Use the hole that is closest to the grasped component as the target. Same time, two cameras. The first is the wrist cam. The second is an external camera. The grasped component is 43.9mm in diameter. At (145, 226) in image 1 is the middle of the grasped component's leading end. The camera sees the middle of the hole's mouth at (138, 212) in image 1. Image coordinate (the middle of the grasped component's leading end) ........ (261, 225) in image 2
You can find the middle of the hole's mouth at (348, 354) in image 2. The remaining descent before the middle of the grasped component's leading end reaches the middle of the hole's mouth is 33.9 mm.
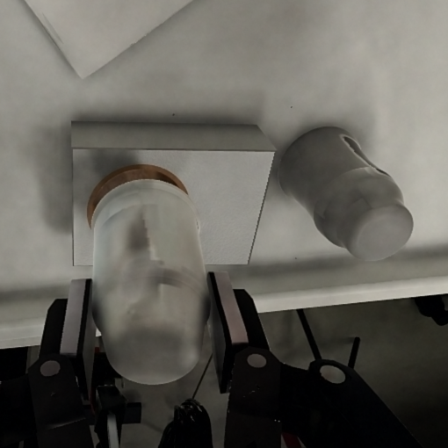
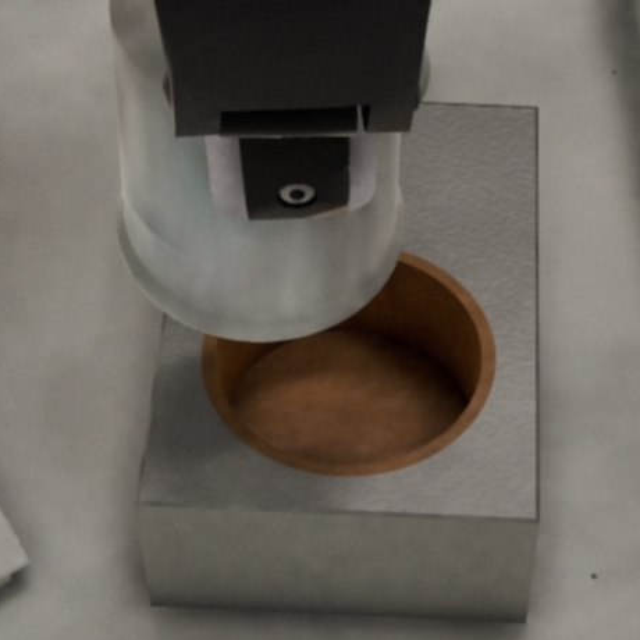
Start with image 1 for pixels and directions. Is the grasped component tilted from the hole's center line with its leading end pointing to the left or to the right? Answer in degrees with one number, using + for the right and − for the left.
4.9

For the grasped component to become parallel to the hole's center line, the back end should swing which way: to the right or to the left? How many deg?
4.9° right

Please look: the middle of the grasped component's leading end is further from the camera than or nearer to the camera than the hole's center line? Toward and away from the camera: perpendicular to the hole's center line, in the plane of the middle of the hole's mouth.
Nearer

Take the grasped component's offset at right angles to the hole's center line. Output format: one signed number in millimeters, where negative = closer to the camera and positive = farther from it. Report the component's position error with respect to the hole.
-13

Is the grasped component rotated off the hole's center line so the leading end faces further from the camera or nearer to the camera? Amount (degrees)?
0.7° nearer

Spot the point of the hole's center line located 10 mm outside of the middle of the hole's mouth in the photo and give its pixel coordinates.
(141, 223)

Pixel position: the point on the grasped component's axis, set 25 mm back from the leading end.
(147, 264)

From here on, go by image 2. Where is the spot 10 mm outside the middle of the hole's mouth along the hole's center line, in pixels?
(348, 316)

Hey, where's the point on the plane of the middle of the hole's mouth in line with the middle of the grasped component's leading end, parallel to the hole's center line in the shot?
(268, 360)

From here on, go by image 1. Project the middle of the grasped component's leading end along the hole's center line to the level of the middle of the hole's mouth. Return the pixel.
(136, 187)

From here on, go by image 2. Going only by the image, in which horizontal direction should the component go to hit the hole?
Rightward

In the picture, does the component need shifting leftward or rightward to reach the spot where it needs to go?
It needs shifting rightward.
